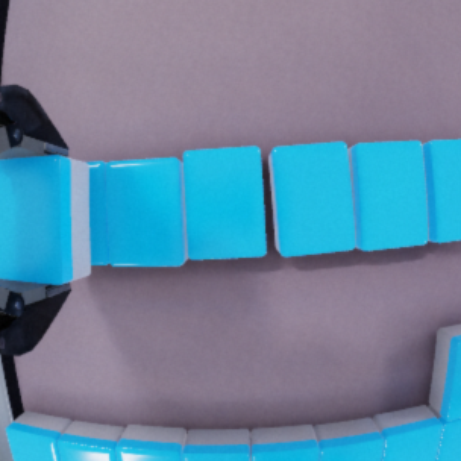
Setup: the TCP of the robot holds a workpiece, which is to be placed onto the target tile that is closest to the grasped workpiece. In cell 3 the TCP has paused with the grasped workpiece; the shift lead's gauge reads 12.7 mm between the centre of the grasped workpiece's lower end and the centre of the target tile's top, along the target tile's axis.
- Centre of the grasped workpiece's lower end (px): [56, 219]
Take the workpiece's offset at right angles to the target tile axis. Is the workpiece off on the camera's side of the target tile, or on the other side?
the other side
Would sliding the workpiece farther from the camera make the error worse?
Yes
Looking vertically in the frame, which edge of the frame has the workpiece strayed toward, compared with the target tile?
The bottom edge
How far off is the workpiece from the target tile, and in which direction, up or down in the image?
2 mm down
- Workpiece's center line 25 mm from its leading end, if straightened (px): [29, 220]
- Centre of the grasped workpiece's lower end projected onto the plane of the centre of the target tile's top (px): [68, 218]
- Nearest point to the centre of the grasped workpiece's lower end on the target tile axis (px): [59, 214]
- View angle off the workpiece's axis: 32 degrees
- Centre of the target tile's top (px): [71, 214]
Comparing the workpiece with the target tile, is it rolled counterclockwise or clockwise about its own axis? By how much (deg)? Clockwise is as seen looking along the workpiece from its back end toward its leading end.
Clockwise, 1 degree
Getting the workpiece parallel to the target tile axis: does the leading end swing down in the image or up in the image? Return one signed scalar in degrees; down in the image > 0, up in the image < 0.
-1
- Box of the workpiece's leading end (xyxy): [25, 162, 92, 275]
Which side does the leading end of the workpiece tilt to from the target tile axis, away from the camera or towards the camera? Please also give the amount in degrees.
Towards, 4 degrees
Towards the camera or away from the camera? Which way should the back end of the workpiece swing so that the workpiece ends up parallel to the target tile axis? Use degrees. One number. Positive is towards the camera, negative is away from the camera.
4
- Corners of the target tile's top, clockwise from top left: [39, 164], [104, 160], [107, 266], [42, 264]
